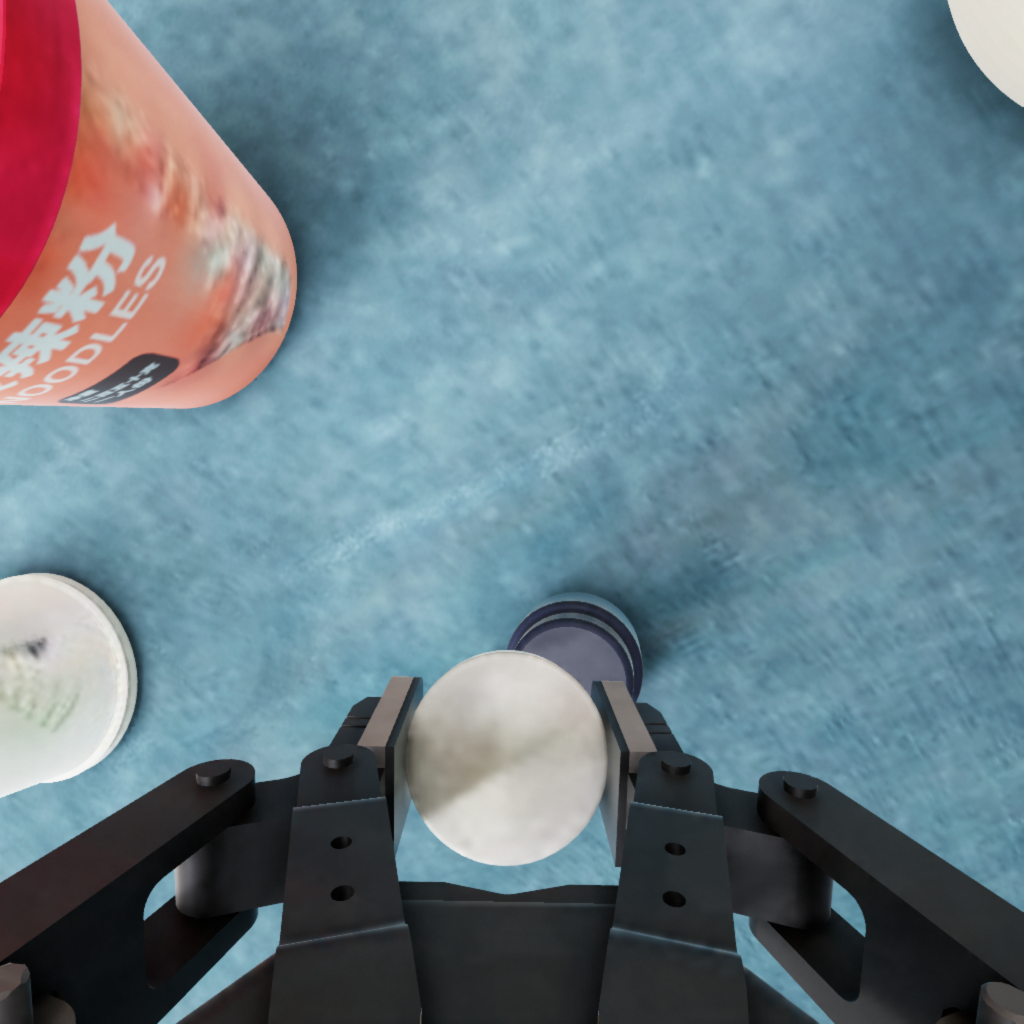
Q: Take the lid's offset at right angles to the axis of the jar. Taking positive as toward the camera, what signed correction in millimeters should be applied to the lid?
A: +5.8 mm
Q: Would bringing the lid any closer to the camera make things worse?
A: No
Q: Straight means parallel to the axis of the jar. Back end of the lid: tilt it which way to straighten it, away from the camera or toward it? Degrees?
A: Away from the camera, 15°
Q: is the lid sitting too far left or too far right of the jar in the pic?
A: too far left
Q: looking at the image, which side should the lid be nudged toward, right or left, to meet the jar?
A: right
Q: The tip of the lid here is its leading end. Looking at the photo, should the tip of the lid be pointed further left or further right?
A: It should be pointed further right.
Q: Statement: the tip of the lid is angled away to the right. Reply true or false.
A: false
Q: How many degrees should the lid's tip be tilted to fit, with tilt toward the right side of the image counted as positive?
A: 5°
